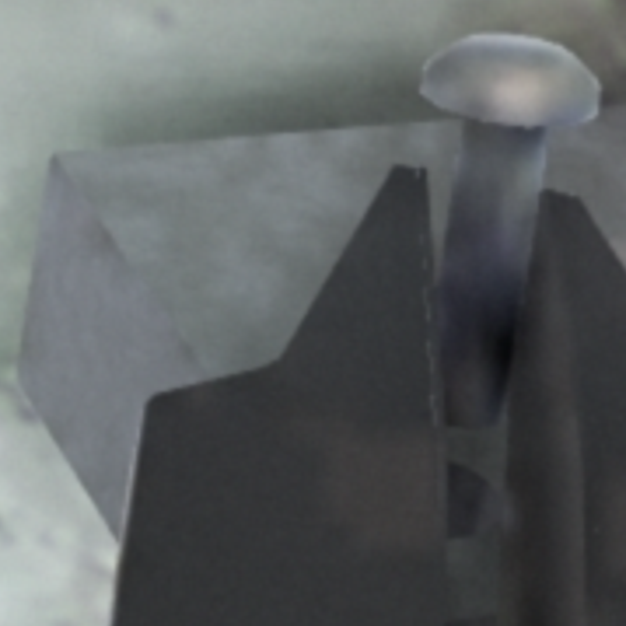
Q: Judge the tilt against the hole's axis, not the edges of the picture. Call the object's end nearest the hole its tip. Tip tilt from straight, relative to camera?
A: 9° toward the camera.
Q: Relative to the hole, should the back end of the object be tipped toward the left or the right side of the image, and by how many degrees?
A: Toward the right side, 4 degrees
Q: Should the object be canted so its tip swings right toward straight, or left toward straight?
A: Left
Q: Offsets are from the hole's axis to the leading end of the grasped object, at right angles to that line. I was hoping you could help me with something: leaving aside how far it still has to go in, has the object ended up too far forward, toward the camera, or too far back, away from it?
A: back
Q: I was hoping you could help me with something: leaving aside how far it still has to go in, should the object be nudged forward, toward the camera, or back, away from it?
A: forward
